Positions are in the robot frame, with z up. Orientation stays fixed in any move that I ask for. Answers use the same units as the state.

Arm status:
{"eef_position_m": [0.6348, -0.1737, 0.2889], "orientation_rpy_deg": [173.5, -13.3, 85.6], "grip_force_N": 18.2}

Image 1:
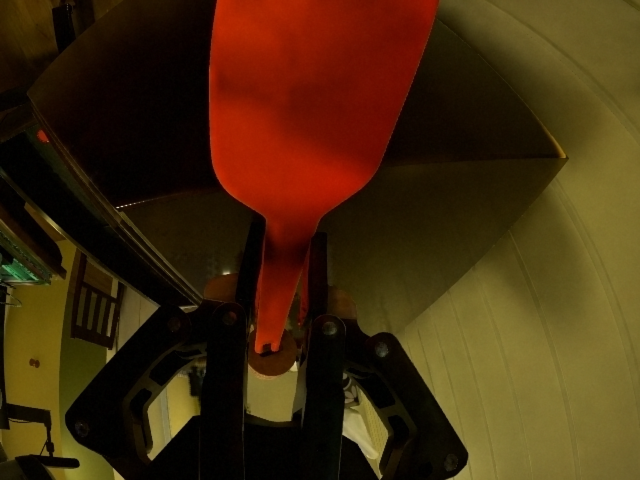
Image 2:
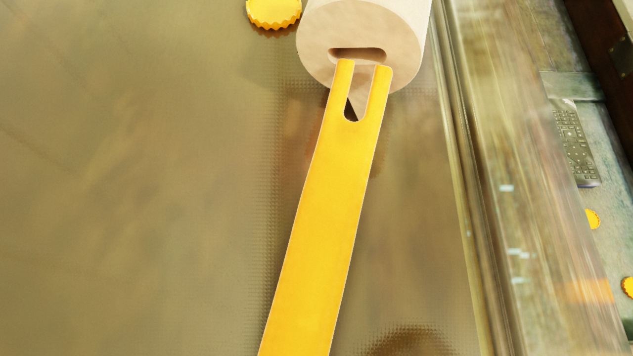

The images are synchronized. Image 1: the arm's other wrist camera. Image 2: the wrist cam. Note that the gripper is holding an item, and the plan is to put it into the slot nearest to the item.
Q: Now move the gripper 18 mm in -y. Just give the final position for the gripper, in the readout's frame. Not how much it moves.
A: [0.6348, -0.1917, 0.2889]
